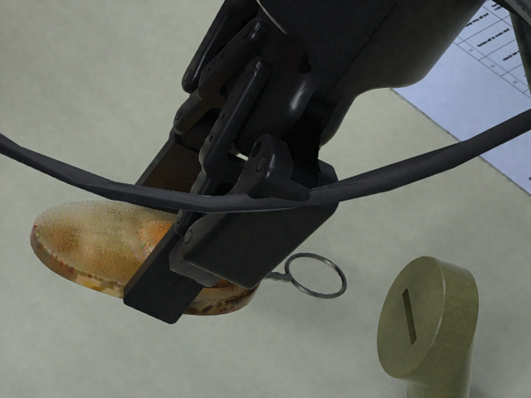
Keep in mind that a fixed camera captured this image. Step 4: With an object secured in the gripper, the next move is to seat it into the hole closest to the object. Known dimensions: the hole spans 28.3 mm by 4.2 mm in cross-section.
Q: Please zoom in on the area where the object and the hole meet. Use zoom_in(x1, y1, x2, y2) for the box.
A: zoom_in(260, 188, 470, 398)
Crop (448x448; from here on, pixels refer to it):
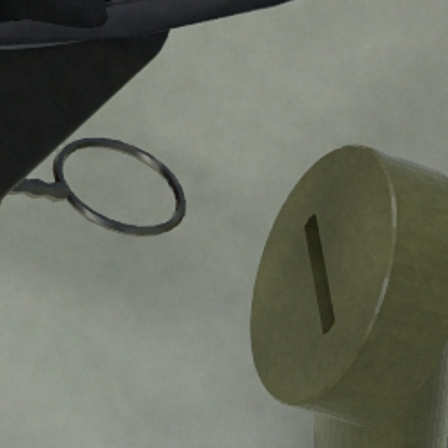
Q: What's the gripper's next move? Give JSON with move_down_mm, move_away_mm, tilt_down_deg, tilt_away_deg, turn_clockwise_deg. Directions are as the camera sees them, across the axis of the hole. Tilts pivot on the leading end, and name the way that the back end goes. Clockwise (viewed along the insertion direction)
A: {"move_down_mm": 5.8, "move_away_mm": 3.5, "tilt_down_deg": -7, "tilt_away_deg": -5, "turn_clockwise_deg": 6}
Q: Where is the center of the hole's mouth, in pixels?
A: x=319, y=273
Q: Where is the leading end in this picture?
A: x=185, y=198
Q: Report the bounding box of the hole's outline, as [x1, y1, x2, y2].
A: [303, 210, 335, 337]
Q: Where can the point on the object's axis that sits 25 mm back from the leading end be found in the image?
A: x=57, y=175
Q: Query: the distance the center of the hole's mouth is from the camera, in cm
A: 72.5 cm
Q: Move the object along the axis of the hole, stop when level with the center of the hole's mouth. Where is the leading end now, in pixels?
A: x=337, y=246
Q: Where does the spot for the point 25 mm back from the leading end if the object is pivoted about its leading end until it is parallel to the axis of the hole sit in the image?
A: x=65, y=160
